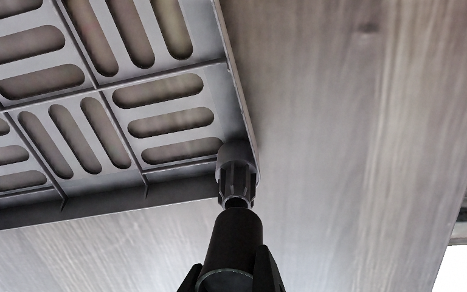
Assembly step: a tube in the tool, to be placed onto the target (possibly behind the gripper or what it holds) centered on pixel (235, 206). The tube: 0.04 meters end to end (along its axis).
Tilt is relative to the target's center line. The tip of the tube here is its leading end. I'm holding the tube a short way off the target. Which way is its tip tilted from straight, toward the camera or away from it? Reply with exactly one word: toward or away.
away
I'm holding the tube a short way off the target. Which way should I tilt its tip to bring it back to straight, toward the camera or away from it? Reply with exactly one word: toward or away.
toward
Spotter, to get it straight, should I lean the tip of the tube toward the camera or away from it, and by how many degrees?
Toward the camera, 7°
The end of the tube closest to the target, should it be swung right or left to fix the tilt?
It should be swung left.
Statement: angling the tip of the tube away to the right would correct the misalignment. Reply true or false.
false
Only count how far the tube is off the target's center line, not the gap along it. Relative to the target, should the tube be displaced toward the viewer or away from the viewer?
Toward the viewer
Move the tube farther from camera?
No
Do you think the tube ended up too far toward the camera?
No
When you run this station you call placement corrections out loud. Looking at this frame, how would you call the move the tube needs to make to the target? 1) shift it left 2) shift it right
1
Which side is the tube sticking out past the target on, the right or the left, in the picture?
right
